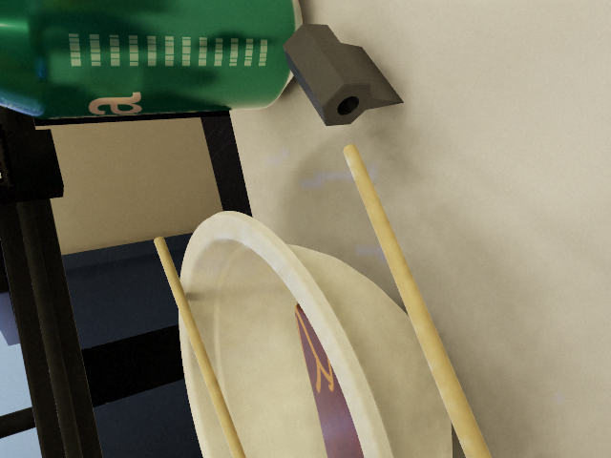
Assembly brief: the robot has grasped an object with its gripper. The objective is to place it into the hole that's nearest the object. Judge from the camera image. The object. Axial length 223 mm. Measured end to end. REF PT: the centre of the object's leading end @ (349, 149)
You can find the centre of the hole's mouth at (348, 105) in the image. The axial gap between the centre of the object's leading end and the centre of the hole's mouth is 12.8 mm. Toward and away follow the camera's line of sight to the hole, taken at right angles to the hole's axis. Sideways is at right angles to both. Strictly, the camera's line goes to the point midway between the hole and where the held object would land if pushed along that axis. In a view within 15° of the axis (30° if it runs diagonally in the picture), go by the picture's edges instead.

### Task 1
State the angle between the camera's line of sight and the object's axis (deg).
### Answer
43°
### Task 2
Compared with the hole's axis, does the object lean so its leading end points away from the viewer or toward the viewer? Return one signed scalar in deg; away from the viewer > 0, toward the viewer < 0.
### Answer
+16
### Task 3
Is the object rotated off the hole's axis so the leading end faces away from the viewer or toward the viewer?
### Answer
Away
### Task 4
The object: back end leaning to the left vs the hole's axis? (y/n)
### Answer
Yes
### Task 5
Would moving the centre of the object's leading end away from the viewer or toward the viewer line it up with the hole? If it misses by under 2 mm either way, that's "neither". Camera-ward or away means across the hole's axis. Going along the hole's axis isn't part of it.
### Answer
neither
